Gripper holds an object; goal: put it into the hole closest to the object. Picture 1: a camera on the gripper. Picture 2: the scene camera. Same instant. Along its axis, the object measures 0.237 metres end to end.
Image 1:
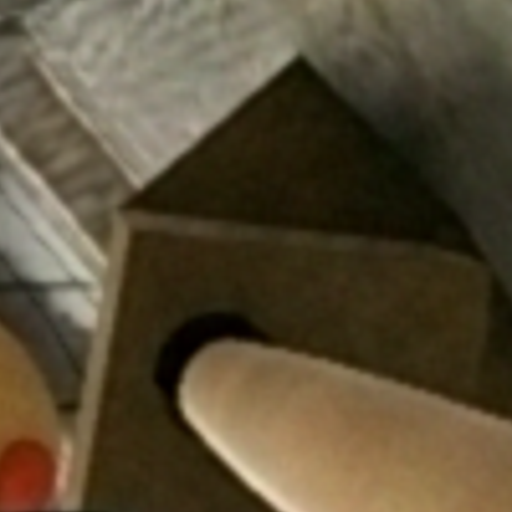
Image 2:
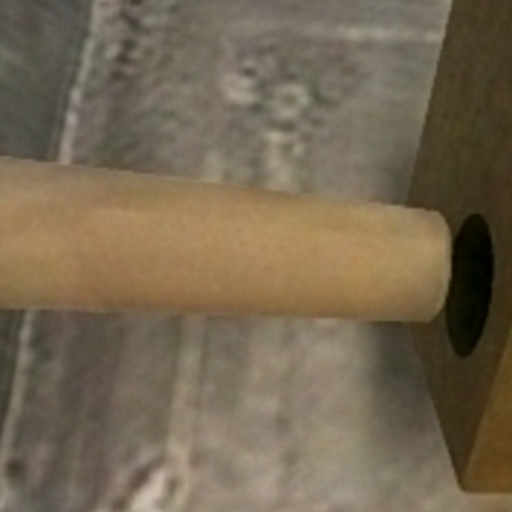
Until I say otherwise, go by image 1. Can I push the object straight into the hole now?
Not yet. Tilt the object's rear end 4° to the left and 3° toward the bottom of the picture, pivoting on its leading end. Shift the object 1 mm to the left and 1 mm toward the top of the picture. Then push it straight in.
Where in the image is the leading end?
(227, 387)
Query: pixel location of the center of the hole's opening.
(217, 374)
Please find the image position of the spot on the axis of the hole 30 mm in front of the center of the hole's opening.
(241, 410)
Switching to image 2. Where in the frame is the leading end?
(441, 267)
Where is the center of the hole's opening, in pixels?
(466, 285)
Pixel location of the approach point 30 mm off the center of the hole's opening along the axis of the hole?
(162, 253)
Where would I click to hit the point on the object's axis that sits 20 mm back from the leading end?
(243, 250)
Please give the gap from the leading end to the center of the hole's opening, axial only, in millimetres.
3
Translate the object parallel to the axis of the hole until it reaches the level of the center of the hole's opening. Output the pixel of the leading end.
(466, 270)
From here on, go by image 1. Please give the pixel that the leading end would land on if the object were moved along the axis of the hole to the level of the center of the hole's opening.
(225, 384)
